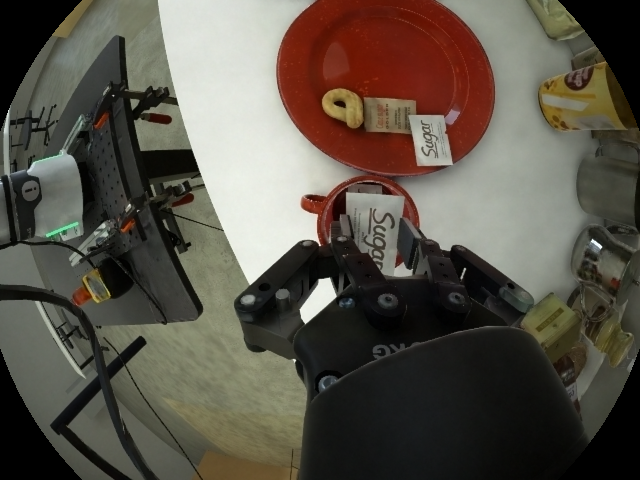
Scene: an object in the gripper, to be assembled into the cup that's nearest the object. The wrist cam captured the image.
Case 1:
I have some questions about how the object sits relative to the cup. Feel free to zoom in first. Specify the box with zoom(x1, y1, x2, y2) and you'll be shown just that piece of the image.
zoom(290, 160, 450, 320)
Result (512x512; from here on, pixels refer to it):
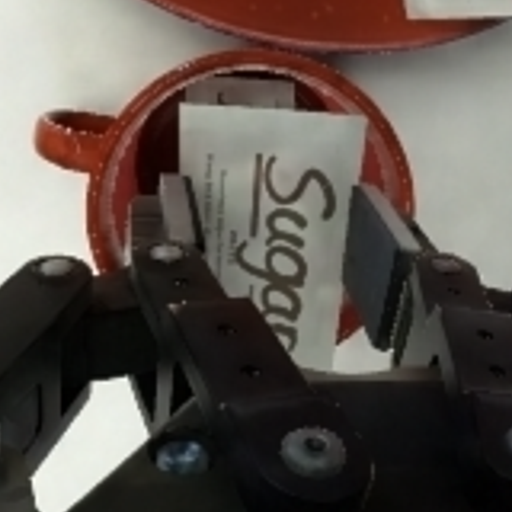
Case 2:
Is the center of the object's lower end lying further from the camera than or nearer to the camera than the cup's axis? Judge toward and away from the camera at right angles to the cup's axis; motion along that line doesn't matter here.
nearer
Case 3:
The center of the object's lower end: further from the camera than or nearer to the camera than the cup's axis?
nearer
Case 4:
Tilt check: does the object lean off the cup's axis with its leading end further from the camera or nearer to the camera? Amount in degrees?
1° further
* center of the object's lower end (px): (260, 251)
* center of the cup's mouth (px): (252, 220)
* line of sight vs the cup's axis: 16°
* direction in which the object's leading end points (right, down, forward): [0.12, -0.28, 0.95]
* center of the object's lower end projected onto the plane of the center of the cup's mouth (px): (253, 213)
